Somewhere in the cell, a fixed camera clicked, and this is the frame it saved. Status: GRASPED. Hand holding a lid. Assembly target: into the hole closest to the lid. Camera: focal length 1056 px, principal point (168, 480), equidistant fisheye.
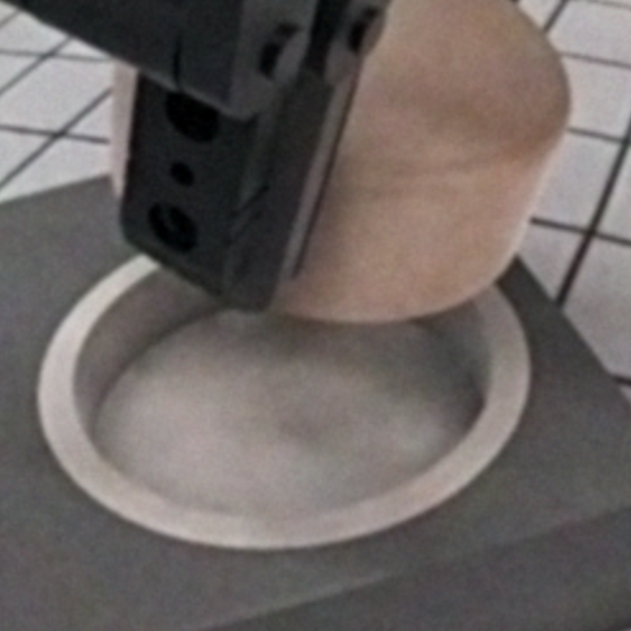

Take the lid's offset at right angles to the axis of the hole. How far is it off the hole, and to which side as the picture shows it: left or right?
8.8 mm to the right
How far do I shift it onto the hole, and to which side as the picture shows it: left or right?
8.8 mm to the left
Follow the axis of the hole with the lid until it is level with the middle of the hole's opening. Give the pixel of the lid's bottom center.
(330, 295)
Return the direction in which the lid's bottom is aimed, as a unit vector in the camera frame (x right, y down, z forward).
[-0.07, 0.55, 0.83]
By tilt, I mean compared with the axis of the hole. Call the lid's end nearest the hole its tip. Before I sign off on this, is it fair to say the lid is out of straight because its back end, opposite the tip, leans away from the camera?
No
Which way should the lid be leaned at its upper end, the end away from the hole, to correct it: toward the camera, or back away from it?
Back away from it
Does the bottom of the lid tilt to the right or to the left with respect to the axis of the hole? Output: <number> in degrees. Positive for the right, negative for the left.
-13
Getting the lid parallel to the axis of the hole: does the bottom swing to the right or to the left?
right
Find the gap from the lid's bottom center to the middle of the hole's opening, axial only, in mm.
24.6 mm
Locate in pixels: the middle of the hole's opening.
(280, 353)
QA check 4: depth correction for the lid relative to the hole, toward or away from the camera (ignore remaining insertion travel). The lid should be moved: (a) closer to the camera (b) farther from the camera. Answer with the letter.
a
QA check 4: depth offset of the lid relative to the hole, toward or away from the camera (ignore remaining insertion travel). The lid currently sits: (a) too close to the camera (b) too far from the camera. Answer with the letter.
b
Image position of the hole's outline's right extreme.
(491, 337)
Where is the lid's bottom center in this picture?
(320, 167)
